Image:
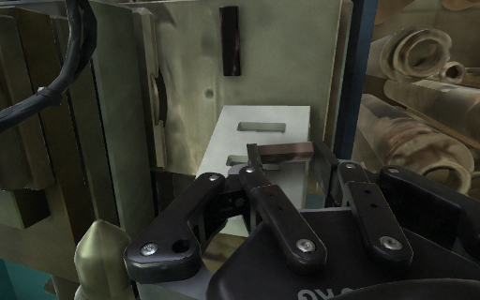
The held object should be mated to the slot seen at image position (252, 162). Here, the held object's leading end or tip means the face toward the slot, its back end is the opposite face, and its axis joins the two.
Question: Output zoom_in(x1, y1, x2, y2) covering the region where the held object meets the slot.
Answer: zoom_in(150, 70, 360, 280)
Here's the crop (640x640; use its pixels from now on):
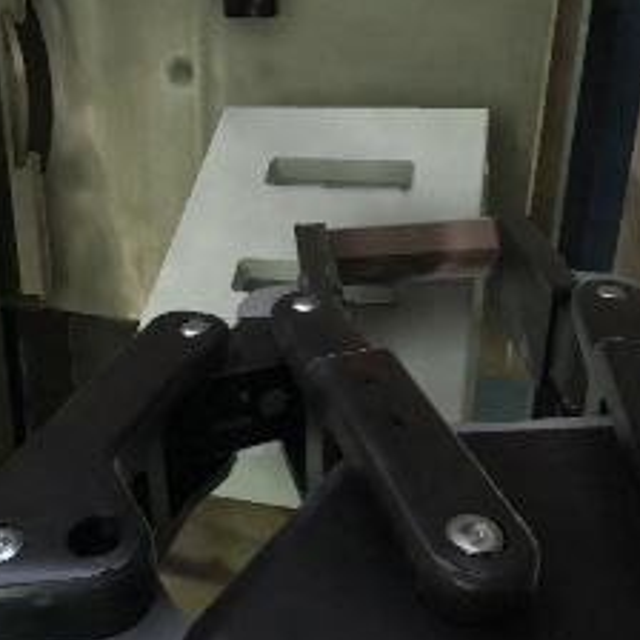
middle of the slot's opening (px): (312, 279)
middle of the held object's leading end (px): (405, 265)
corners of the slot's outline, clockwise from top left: (239, 257), (399, 267), (393, 304), (228, 291)
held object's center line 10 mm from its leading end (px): (411, 247)
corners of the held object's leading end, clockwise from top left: (321, 253), (485, 242), (492, 277), (324, 288)
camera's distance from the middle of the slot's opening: 18.6 cm
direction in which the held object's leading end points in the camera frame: [0.03, 0.42, 0.91]
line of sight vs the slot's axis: 38°
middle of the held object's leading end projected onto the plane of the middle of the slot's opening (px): (407, 278)

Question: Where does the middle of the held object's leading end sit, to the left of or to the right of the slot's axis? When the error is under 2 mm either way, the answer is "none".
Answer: right

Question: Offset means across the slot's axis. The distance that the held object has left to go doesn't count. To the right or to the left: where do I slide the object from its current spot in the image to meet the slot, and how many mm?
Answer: To the left, 22 mm

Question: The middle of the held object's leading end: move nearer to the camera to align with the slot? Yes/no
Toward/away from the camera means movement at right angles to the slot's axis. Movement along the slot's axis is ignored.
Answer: no

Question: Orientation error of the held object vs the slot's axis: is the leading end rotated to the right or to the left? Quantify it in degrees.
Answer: left, 7°

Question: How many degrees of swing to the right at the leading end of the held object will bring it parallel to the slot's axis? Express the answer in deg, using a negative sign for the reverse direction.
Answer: 7

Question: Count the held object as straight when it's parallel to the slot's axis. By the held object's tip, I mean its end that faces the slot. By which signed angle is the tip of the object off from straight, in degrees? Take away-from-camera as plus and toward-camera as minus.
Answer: +16°

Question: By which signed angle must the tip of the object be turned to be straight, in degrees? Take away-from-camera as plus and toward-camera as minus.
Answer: -16°

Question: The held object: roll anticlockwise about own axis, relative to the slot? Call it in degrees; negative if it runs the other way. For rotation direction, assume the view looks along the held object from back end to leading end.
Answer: 15

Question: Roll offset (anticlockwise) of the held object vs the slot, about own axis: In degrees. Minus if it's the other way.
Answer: 15
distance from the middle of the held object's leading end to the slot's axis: 22 mm
